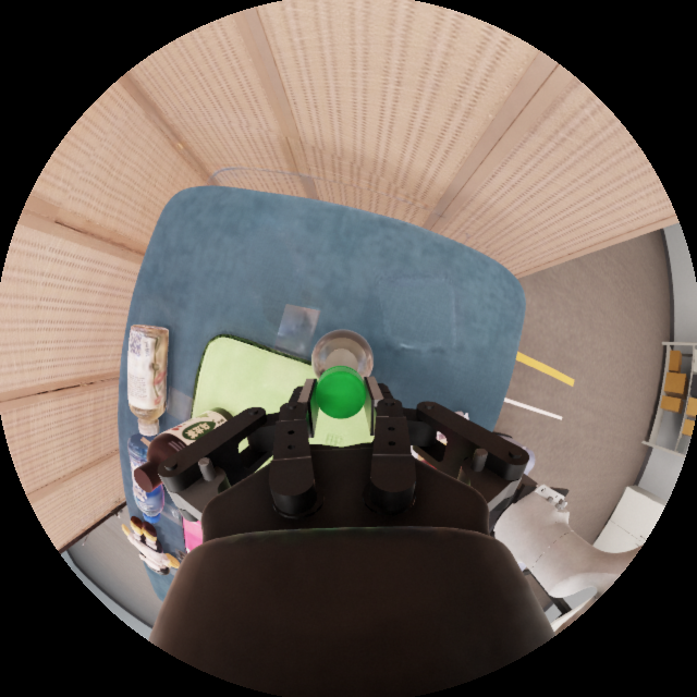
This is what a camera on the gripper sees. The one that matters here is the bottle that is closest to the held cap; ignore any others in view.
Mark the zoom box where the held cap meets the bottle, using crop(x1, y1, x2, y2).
crop(270, 320, 380, 430)
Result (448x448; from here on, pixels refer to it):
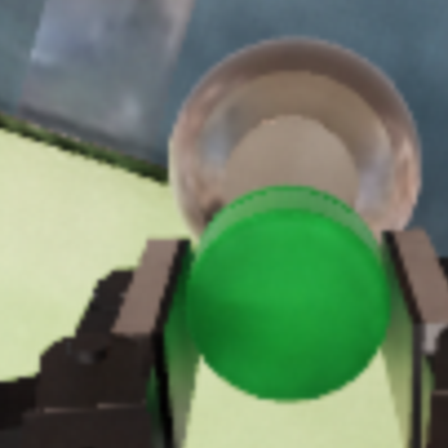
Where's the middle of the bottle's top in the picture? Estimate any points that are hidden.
(290, 186)
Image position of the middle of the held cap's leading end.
(287, 276)
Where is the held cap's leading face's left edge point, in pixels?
(192, 276)
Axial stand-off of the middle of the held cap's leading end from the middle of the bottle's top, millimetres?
Hard to tell when looking along the axis: probably 23 to 43 mm. A look from the side would help.
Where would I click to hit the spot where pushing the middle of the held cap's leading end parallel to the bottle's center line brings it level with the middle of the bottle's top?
(291, 246)
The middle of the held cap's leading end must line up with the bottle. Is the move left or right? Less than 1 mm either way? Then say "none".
none
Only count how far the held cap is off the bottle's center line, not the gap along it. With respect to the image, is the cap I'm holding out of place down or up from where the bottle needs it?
down
